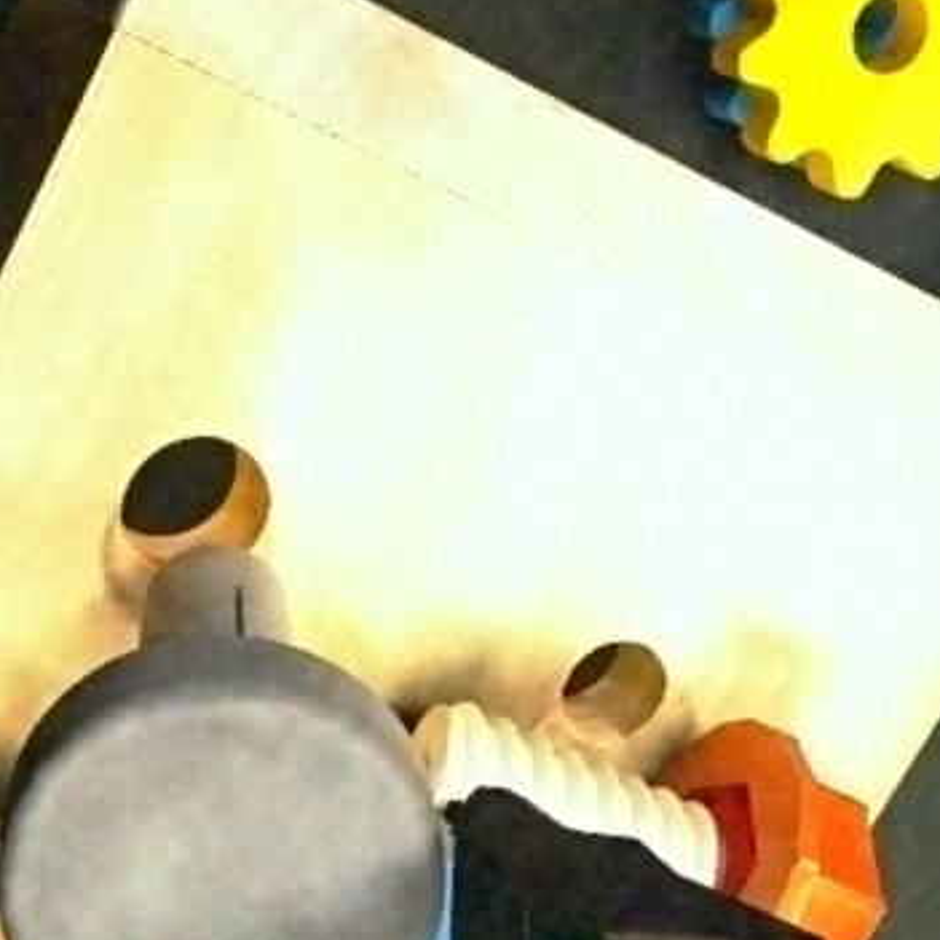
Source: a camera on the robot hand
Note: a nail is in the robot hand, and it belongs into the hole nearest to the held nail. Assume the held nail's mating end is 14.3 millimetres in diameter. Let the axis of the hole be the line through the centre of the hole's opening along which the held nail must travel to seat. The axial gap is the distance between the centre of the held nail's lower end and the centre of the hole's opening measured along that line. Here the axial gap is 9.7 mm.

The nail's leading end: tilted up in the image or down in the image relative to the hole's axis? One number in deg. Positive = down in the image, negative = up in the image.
+3

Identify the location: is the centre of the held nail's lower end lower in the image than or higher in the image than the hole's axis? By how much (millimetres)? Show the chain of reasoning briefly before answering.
Leading end at (215, 610), hole at (195, 509)
Gap along the axis ≈ 9.7 mm
Pushed straight in, it lands at (189, 571)
Its miss has a component of 61.2 px down in the image
Scale that way ≈ 9.18 px/mm
Offset = 61.2 / 9.18 = 6.7 mm
Answer: 6.7 mm lower

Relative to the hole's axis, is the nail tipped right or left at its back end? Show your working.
Leading end at (215, 610)
50 mm back along its center line: (219, 864)
If it were straight, that would be at (397, 885)
The difference has a component of 172.5 px left
At about 13.01 px/mm, that's 172.5 / 13.01 = 13.3 mm
Its back end leans asin(13.3 / 50) = 15° that way, so its leading end points right
Answer: left
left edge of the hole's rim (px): (120, 516)
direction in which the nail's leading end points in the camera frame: [0.02, -0.33, 0.94]
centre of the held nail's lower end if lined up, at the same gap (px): (222, 546)
